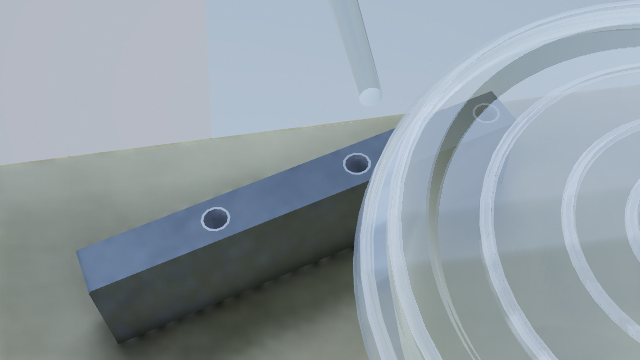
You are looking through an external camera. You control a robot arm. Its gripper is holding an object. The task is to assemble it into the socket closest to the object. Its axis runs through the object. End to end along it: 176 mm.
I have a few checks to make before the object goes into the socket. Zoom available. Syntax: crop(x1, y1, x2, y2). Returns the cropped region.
crop(220, 0, 510, 290)
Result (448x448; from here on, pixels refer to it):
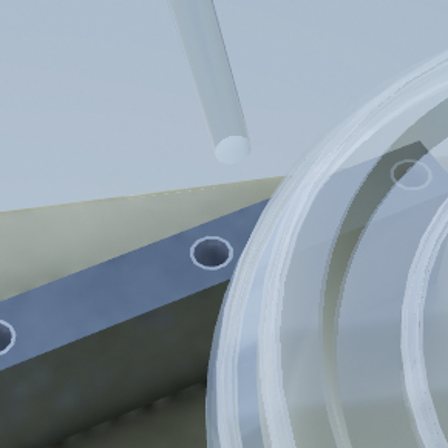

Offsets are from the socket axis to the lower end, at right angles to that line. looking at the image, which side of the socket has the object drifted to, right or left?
right

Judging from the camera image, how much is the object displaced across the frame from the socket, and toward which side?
3.6 mm toward the right

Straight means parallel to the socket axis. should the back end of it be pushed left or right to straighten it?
right

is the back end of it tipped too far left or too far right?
left
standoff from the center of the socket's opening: 32.0 mm
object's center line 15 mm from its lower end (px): (215, 88)
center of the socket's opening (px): (211, 252)
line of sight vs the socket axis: 39°

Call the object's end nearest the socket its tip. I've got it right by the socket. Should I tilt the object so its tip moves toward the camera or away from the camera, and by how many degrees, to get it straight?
Tip toward the camera, 5°

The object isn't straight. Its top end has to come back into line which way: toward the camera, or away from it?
away
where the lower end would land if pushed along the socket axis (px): (230, 271)
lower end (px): (233, 149)

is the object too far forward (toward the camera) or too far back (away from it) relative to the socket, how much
too far forward, 4.3 mm
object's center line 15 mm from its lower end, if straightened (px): (234, 80)
